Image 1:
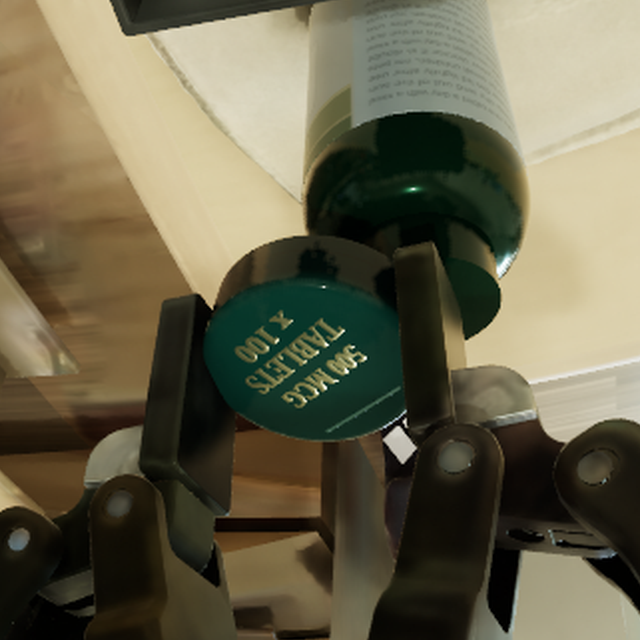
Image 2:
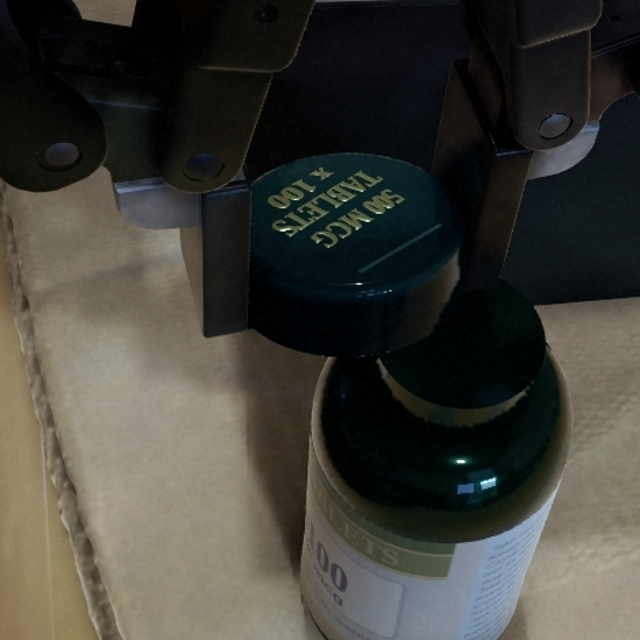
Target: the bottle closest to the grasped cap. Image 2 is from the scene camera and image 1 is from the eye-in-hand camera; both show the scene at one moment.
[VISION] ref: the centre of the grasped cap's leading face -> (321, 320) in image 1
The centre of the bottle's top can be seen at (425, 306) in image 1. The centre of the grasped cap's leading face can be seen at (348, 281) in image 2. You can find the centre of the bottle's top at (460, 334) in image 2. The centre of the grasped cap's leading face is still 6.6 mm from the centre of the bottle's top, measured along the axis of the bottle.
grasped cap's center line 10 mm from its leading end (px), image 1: (314, 355)
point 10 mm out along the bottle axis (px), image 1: (428, 347)
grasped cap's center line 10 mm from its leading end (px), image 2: (347, 235)
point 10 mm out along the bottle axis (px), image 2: (467, 300)
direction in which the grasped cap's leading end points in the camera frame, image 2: [-0.03, 0.77, 0.64]
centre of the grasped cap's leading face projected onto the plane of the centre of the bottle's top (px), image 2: (346, 304)
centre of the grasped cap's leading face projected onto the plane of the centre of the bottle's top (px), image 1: (321, 293)
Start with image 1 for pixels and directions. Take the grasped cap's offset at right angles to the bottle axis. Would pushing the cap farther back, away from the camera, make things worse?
No
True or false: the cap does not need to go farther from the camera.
False
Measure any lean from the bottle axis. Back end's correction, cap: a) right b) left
a
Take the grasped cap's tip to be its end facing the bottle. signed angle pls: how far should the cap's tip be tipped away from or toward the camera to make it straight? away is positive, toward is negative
-13°
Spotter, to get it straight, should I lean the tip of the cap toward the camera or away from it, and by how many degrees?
Toward the camera, 13°
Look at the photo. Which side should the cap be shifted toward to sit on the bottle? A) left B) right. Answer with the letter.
B
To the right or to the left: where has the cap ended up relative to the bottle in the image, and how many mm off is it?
To the left, 20 mm
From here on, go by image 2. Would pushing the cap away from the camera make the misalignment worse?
Yes
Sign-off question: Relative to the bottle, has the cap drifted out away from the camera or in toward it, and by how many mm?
Out away from the camera, 3 mm
